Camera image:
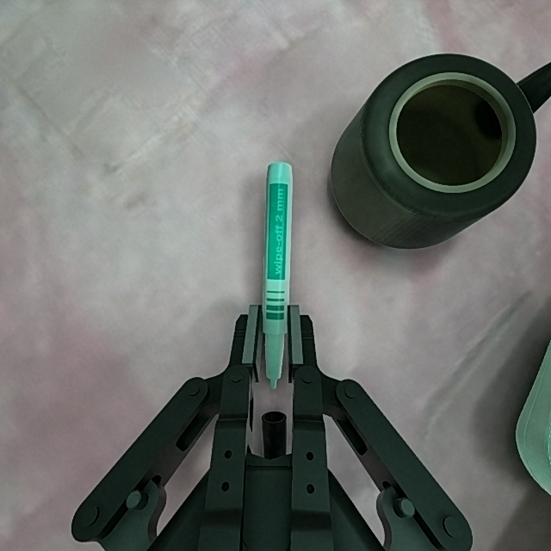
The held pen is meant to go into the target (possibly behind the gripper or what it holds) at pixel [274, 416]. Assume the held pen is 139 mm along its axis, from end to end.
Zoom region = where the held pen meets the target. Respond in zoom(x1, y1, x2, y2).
zoom(220, 330, 350, 460)
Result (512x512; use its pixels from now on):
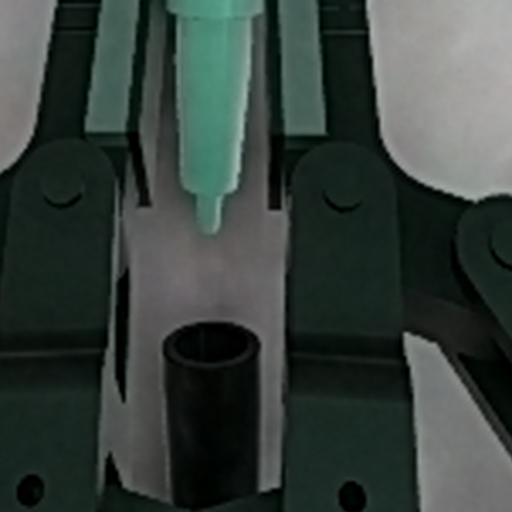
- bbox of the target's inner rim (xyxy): [173, 326, 248, 362]
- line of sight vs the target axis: 64.6 deg
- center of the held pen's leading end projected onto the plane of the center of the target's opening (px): (210, 348)
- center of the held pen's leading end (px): (208, 232)
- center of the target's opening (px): (211, 343)
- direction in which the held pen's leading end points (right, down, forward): [-0.03, 1.00, 0.05]
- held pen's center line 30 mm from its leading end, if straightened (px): (204, 44)
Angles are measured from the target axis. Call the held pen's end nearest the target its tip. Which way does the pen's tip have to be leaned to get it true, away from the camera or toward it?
Toward
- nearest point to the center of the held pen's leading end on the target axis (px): (208, 228)
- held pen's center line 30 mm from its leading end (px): (213, 48)
